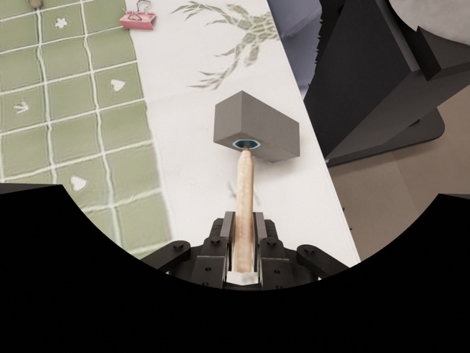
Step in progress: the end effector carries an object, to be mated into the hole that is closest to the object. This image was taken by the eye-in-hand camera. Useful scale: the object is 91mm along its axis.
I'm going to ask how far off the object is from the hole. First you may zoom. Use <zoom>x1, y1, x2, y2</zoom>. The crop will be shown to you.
<zoom>190, 110, 290, 210</zoom>
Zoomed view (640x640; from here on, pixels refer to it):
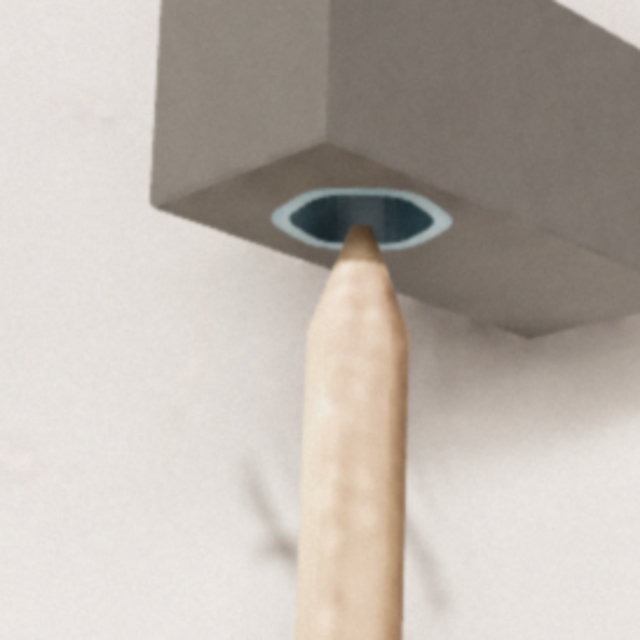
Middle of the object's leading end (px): (361, 228)
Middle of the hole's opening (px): (361, 220)
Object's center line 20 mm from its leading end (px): (356, 391)
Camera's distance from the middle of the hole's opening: 20.1 cm
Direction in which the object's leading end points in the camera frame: [0.04, -0.97, 0.23]
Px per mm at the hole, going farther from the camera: 3.0
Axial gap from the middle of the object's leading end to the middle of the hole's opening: 2 mm
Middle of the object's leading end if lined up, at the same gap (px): (361, 236)
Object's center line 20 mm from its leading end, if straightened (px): (357, 392)
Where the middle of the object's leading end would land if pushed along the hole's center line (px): (361, 212)

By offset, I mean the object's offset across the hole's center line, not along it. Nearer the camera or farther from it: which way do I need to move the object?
Farther from it.

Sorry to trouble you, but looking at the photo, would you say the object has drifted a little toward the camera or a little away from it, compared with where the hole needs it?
toward

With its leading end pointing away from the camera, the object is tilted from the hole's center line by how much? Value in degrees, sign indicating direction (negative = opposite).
0

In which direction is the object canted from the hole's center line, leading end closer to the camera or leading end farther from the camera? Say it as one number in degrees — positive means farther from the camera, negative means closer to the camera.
0
